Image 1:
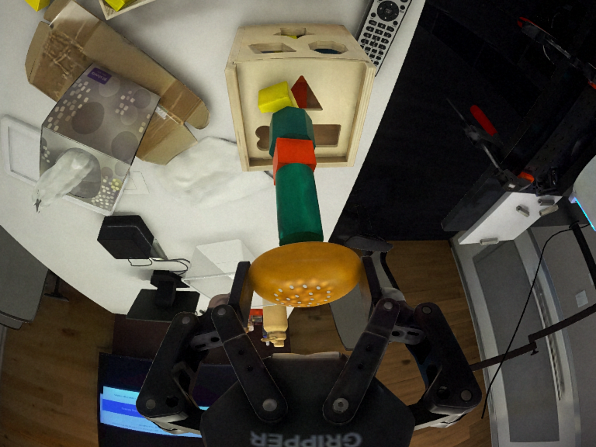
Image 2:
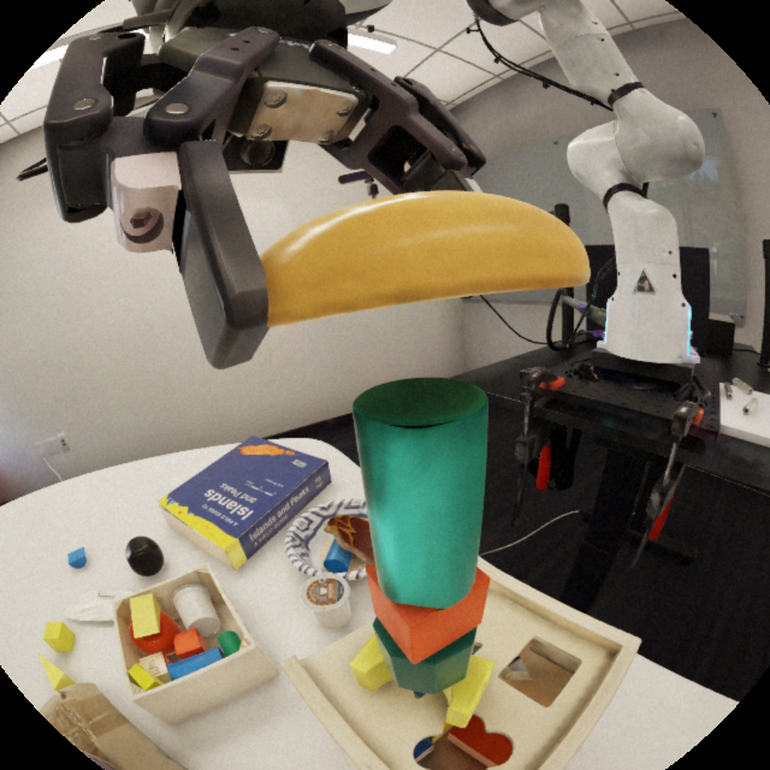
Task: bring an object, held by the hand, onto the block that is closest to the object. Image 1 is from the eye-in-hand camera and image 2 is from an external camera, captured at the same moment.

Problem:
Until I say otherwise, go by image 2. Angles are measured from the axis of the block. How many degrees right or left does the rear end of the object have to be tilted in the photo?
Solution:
4° right.

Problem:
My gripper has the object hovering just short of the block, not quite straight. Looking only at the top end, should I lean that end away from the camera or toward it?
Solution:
Toward the camera.

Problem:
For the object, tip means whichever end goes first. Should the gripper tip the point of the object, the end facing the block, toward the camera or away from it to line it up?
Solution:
Away from it

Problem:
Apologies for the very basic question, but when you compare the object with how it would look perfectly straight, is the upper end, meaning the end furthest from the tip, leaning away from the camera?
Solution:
Yes
